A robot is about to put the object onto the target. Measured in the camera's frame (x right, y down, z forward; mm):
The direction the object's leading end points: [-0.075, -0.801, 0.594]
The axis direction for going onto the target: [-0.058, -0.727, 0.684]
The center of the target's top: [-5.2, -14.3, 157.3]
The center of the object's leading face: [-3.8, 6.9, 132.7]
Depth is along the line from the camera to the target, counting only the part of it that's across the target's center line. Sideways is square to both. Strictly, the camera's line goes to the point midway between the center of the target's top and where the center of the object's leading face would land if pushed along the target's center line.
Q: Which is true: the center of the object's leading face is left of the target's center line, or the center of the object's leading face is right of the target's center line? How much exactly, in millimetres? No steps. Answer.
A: Left, 0.4 mm
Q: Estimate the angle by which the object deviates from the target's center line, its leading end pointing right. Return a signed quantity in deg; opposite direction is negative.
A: -1
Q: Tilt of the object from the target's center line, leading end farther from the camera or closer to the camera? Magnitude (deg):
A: Closer, 7°
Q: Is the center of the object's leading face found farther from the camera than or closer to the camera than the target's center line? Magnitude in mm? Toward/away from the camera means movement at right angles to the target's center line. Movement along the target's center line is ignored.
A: Closer, 3.5 mm
